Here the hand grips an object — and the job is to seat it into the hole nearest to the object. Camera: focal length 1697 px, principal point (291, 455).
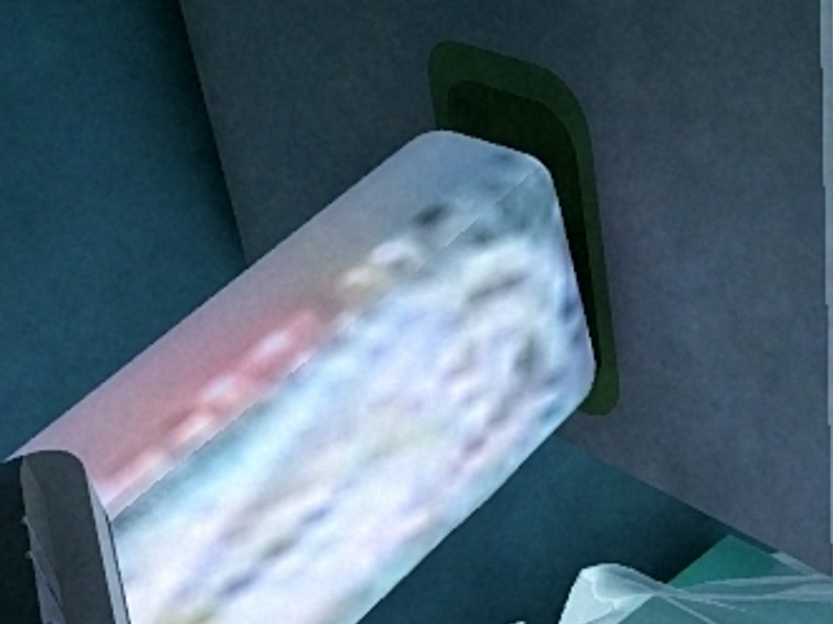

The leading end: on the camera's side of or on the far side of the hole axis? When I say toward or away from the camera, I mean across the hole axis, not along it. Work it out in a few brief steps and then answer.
Leading end at (528, 251), hole at (524, 235)
Gap along the axis ≈ 4.5 mm
Pushed straight in, it lands at (556, 233)
Its miss has a component of 28.5 px towards the camera
Scale that way ≈ 4.92 px/mm
Offset = 28.5 / 4.92 = 5.8 mm
Answer: Camera's side
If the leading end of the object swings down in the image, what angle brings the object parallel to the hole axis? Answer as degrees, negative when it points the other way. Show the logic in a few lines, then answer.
Leading end at (528, 251)
50 mm back along its center line: (215, 526)
If it were straight, that would be at (179, 472)
The difference has a component of 65.2 px down in the image
At about 9.72 px/mm, that's 65.2 / 9.72 = 6.7 mm
Its back end leans asin(6.7 / 50) = 8° that way, so its leading end points up in the image
Answer: +8
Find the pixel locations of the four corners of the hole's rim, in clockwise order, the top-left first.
(440, 70), (572, 112), (605, 395), (484, 337)
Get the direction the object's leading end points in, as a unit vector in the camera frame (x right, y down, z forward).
[0.70, -0.61, 0.37]
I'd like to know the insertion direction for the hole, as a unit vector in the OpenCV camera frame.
[0.77, -0.50, 0.40]
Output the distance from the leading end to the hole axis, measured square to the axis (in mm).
6.1 mm
